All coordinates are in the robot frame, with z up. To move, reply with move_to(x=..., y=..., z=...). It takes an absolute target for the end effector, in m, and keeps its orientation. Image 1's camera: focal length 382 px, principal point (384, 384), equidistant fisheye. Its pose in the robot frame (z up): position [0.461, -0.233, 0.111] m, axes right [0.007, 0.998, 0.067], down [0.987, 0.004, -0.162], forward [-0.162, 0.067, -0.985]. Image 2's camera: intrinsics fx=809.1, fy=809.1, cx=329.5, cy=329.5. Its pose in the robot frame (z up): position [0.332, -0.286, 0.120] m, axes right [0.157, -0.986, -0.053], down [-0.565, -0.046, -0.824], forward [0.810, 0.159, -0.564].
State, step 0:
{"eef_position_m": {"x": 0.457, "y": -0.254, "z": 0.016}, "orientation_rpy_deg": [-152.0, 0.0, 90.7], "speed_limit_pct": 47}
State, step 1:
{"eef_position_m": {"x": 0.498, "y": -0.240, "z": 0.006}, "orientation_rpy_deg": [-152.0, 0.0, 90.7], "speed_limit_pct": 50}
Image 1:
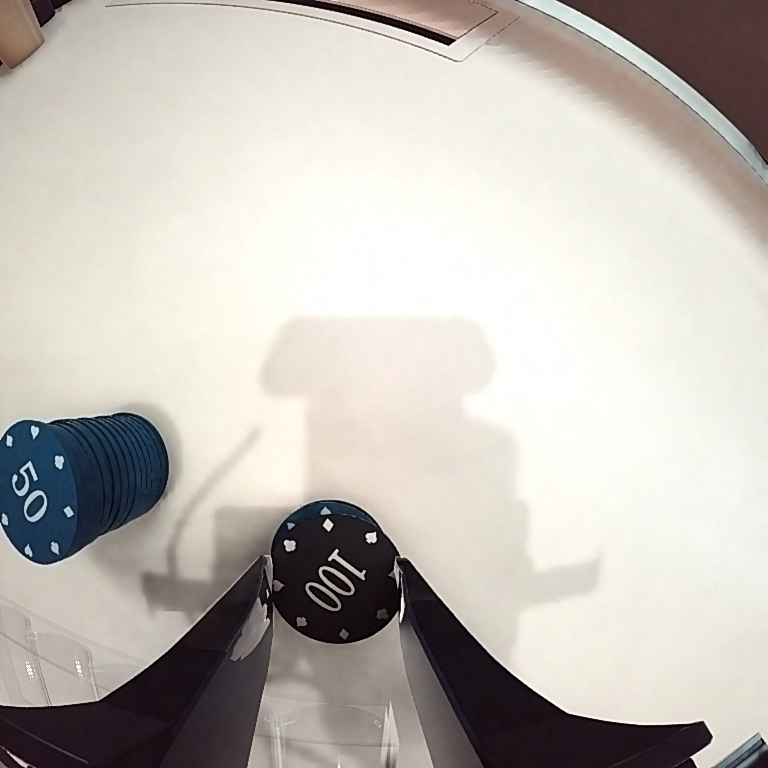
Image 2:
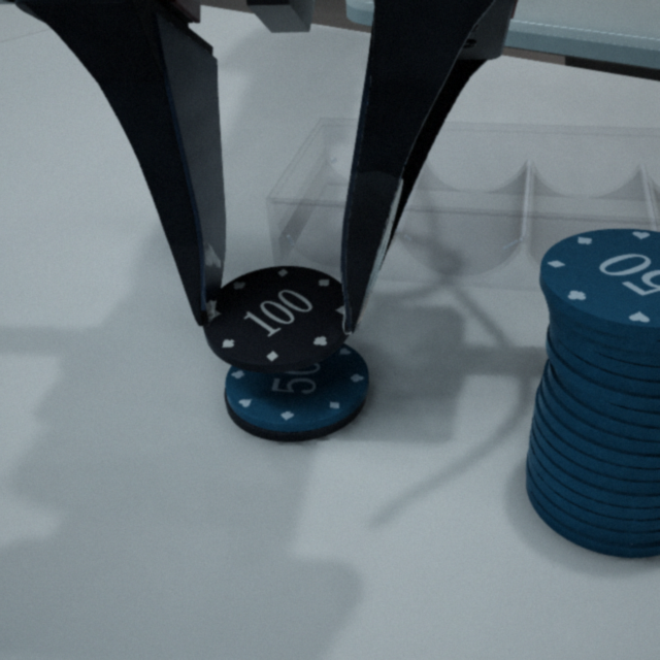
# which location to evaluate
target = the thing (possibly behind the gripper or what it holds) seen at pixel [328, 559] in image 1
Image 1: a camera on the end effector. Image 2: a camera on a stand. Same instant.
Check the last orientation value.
[-152.0, 0.0, 90.7]
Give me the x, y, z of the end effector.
{"x": 0.498, "y": -0.240, "z": 0.006}
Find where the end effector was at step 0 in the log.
{"x": 0.457, "y": -0.254, "z": 0.016}
